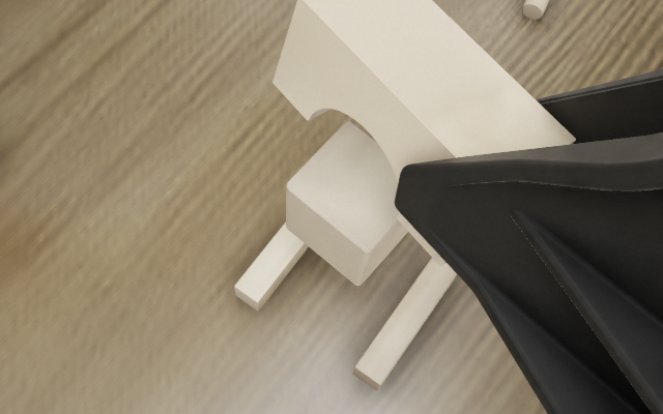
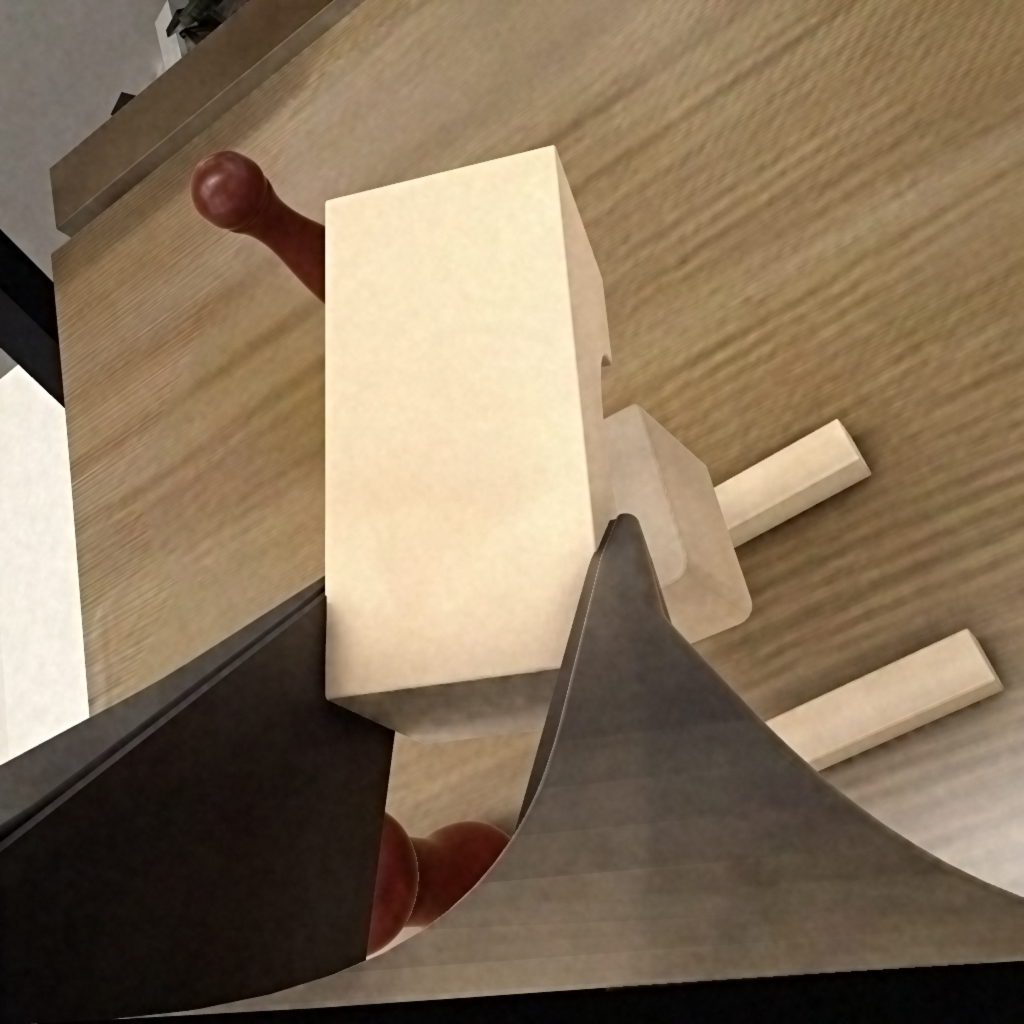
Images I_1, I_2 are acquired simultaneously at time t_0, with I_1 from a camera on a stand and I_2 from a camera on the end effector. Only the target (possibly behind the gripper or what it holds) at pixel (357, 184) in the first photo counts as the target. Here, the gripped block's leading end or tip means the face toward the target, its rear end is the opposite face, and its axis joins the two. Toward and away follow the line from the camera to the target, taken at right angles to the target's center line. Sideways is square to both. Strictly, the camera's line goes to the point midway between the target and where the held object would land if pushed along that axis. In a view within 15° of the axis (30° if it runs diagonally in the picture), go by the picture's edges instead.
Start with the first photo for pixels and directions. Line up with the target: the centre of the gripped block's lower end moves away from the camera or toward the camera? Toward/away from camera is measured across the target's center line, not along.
Away

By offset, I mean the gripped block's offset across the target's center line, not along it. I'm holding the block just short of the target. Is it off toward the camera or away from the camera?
It's off toward the camera.

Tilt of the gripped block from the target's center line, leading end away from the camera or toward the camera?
Toward

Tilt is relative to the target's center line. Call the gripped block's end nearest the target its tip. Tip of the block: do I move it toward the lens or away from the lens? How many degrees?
Away from the lens, 12°
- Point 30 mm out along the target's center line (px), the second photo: (480, 455)
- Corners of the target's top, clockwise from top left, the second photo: (489, 474), (637, 400), (692, 574), (528, 643)
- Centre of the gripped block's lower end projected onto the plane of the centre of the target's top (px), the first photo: (381, 192)
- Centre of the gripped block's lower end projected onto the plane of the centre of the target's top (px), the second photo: (608, 551)
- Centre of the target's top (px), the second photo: (583, 520)
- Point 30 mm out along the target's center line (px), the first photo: (368, 131)
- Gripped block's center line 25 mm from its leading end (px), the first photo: (430, 78)
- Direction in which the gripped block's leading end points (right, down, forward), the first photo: [-0.26, 0.54, 0.80]

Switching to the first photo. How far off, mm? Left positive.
-7 mm
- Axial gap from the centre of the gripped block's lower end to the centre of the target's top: 27 mm
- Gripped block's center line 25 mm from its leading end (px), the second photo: (459, 416)
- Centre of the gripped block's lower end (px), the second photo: (518, 498)

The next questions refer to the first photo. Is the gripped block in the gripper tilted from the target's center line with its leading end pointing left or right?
Left
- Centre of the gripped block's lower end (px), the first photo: (394, 146)

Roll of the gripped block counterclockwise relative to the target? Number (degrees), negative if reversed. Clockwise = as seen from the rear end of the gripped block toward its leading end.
-10

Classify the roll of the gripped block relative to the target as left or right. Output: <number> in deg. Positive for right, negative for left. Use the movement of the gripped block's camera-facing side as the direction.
-10

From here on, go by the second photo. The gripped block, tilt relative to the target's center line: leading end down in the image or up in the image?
Down

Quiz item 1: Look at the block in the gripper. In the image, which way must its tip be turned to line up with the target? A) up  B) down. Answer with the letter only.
A
